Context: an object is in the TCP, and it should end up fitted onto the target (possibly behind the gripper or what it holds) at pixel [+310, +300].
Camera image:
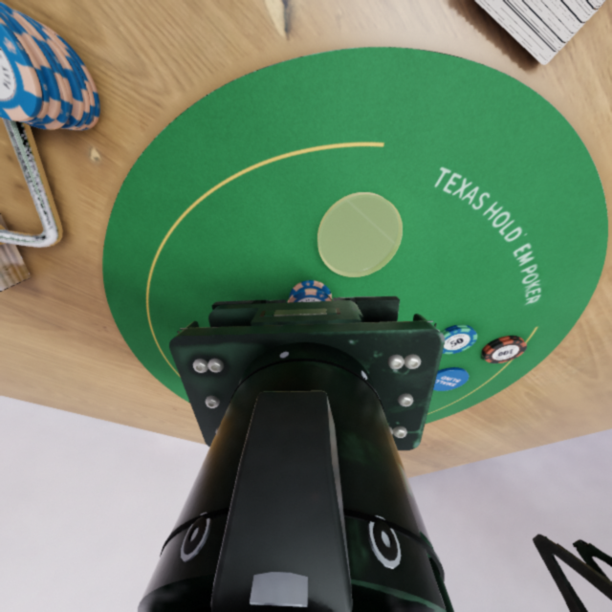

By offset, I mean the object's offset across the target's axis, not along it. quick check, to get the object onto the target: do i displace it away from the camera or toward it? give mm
away from the camera, 3.2 mm

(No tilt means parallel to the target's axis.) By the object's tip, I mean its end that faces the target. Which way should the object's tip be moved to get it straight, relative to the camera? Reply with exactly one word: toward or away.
away

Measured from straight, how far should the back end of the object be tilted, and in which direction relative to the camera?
6°, toward the camera

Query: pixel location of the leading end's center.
(310, 306)

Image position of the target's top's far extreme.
(310, 316)

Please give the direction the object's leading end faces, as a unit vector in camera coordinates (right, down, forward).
[0.01, -0.70, 0.72]

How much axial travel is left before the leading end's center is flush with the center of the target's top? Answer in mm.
13.2 mm

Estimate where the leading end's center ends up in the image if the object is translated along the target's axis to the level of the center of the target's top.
(310, 297)
